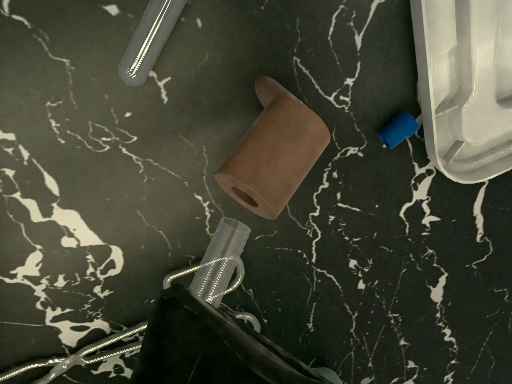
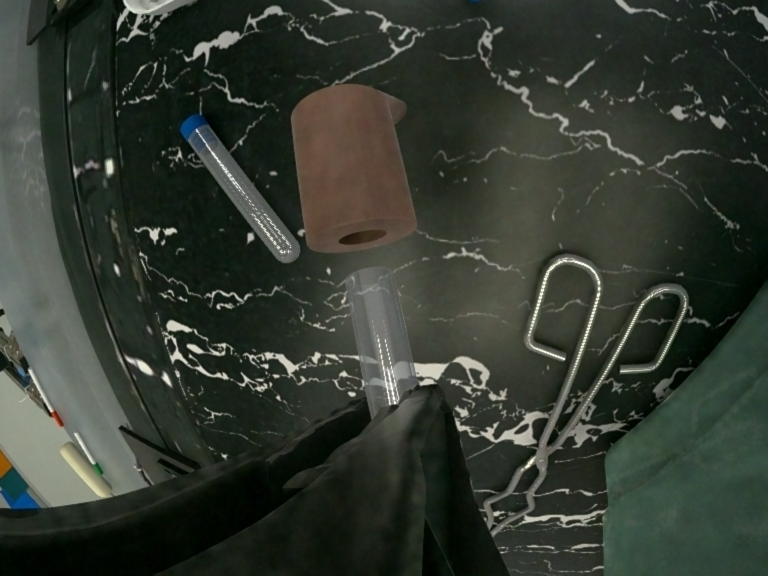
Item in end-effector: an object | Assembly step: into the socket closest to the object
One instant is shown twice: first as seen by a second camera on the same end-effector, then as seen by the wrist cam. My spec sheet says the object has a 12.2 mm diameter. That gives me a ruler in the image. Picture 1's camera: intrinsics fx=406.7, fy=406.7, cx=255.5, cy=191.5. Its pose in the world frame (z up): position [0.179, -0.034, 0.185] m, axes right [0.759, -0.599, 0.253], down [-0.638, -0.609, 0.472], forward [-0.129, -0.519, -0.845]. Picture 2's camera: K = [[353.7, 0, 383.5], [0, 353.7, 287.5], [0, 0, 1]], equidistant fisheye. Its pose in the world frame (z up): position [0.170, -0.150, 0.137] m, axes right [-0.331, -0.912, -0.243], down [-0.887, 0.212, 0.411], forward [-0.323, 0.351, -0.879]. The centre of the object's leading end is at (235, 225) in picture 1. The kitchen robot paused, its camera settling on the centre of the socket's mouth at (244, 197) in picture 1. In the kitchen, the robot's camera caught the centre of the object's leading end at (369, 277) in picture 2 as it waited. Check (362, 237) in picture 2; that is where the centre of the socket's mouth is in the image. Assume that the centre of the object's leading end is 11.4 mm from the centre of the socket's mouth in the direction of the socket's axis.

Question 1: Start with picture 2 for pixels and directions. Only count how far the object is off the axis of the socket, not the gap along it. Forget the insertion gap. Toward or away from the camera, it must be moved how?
Away from the camera

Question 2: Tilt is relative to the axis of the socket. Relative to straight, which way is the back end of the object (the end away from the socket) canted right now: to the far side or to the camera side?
Camera side
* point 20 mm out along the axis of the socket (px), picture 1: (214, 238)
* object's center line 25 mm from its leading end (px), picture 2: (389, 377)
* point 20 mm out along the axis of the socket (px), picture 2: (376, 311)
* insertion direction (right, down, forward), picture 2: [-0.19, -0.98, 0.10]
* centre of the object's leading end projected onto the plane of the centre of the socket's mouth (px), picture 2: (361, 233)
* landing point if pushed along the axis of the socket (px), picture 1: (253, 201)
